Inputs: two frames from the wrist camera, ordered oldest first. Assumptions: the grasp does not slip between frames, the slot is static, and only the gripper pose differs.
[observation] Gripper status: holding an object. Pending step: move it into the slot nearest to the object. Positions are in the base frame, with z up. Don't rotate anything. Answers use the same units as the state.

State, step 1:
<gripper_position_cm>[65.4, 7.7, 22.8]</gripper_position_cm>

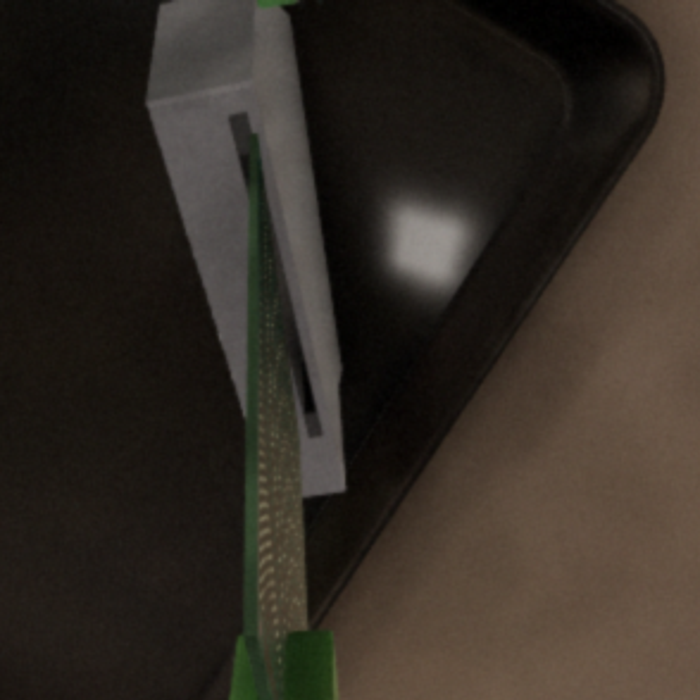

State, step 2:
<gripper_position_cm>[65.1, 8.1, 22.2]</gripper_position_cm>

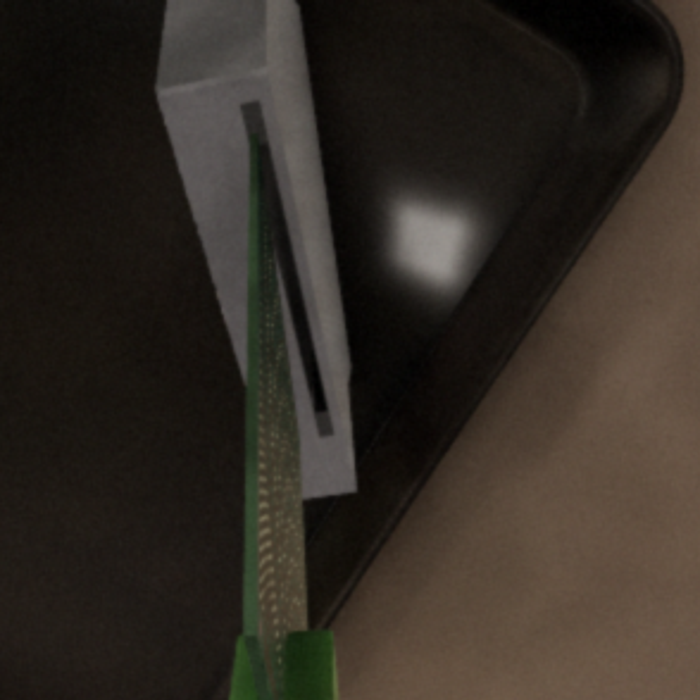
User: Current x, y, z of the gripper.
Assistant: [65.1, 8.1, 22.2]
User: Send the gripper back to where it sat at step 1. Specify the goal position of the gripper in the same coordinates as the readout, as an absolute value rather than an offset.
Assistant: [65.4, 7.7, 22.8]
